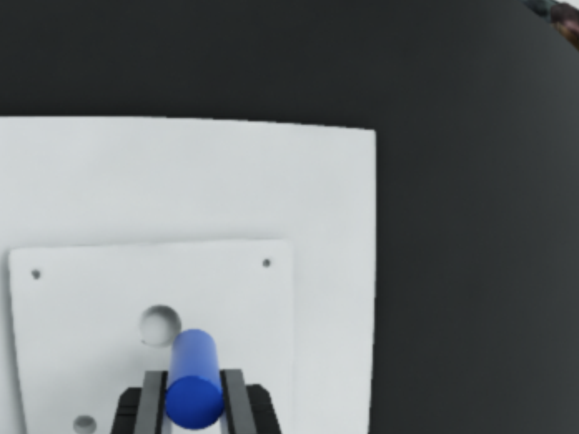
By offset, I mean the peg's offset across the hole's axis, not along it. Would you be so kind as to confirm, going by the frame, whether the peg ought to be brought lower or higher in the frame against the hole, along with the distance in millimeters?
Higher, 5.2 mm
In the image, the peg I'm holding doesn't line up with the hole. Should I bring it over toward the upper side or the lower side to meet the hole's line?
upper
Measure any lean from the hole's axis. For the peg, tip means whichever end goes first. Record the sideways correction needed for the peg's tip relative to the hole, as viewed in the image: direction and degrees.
Left, 15°
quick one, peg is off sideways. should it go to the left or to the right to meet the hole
to the left
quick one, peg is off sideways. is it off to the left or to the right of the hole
to the right
